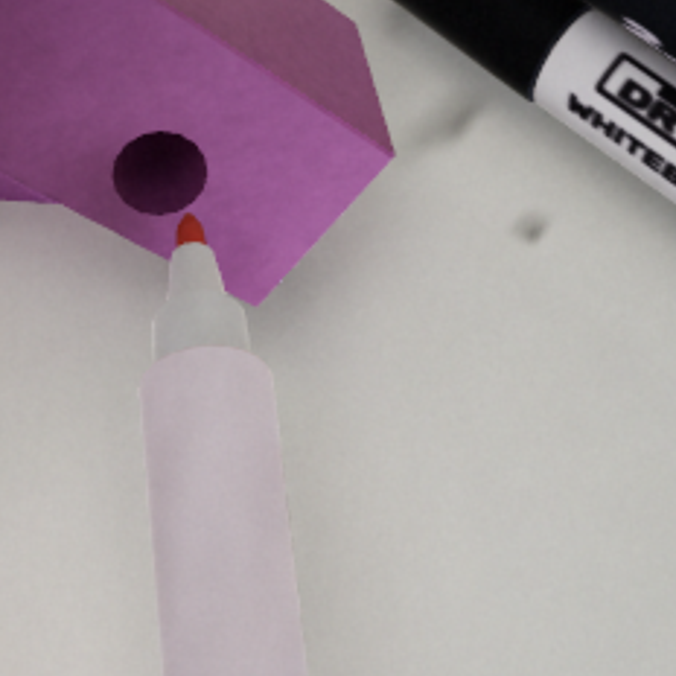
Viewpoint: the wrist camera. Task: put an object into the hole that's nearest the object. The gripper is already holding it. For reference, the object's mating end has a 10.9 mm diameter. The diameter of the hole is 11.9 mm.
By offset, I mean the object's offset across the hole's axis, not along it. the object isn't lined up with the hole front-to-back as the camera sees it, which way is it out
forward, toward the camera
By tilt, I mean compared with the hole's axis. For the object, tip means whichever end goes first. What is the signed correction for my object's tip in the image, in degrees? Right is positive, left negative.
-2°
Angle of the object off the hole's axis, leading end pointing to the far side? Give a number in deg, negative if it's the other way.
-11
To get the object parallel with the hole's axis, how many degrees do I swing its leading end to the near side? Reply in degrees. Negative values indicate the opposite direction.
-11
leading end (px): (188, 215)
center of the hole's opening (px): (160, 174)
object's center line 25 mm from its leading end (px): (206, 397)
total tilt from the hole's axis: 12°
